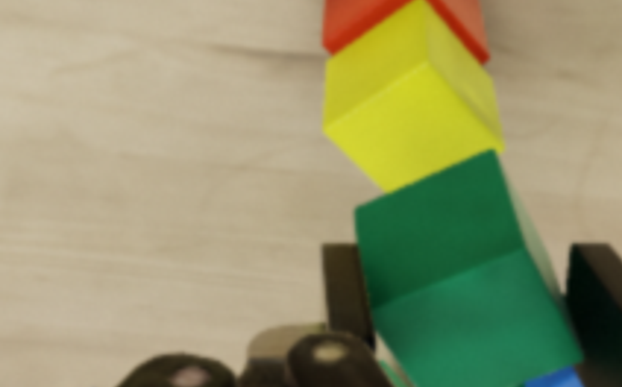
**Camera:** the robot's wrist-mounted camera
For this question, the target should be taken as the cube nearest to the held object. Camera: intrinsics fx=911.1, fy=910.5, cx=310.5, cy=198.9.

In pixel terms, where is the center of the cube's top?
[414, 141]
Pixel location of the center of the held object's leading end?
[452, 230]
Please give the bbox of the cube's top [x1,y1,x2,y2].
[319, 60, 507, 212]
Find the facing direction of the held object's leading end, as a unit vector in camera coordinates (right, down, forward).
[-0.02, -0.60, 0.80]
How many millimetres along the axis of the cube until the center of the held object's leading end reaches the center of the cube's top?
29.6 mm
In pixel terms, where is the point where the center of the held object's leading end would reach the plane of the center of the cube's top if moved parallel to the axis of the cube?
[442, 139]
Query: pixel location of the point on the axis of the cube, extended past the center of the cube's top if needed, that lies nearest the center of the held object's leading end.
[420, 232]
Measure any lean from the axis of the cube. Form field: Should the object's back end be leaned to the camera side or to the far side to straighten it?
The back end should be leaned 3° to the far side.
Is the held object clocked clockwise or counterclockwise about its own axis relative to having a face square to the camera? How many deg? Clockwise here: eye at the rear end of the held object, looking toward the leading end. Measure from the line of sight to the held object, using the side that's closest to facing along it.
Counterclockwise, 13°
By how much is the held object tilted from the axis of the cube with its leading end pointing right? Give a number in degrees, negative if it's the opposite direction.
-4
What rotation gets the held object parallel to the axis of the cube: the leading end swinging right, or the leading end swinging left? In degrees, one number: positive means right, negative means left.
4
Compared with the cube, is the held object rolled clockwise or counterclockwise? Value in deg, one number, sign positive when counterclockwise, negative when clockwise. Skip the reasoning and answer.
-12
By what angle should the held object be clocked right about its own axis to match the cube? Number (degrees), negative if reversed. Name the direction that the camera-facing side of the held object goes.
-12
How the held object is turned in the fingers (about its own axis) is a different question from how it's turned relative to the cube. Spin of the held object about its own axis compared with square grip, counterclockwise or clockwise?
Counterclockwise
